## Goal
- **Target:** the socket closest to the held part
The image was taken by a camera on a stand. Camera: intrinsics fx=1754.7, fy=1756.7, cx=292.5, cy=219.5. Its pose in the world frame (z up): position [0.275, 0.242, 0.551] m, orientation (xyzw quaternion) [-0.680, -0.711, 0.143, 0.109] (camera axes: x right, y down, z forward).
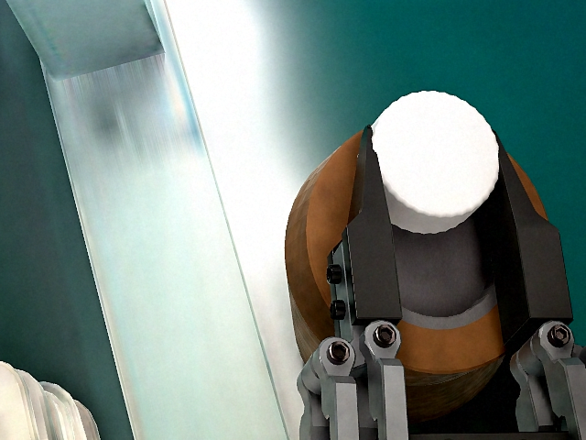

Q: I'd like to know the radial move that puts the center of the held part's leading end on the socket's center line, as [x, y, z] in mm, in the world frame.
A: [18.3, 5.7, -3.5]
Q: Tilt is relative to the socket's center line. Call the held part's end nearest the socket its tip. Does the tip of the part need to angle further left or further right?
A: Further left
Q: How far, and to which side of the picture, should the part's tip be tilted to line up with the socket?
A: 3° to the left
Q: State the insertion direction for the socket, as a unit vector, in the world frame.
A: [-0.07, -0.34, -0.94]
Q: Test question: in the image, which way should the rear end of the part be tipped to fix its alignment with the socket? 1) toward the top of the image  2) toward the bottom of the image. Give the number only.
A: 2
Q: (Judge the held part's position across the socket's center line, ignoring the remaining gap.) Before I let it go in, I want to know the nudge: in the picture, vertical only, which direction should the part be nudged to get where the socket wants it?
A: Down
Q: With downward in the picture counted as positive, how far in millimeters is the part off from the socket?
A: -18.8 mm
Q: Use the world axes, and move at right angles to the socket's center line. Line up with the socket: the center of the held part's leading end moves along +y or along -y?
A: +y
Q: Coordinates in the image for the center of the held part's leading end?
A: (420, 171)
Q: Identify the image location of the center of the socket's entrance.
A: (433, 241)
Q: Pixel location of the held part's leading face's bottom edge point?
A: (422, 234)
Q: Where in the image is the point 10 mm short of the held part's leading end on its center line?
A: (431, 158)
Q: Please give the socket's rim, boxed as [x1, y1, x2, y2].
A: [360, 167, 504, 317]
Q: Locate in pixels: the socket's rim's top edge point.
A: (431, 167)
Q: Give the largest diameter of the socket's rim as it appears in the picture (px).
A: 154
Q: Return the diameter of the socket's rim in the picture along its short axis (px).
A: 137
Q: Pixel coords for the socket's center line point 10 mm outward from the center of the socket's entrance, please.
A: (447, 232)
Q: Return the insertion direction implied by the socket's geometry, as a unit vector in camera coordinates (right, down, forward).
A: [-0.30, 0.25, 0.92]
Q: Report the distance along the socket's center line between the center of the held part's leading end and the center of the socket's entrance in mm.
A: 4.1 mm
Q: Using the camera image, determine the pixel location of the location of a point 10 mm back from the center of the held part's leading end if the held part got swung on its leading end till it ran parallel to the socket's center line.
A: (434, 160)
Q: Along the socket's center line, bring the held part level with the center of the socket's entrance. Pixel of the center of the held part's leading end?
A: (414, 175)
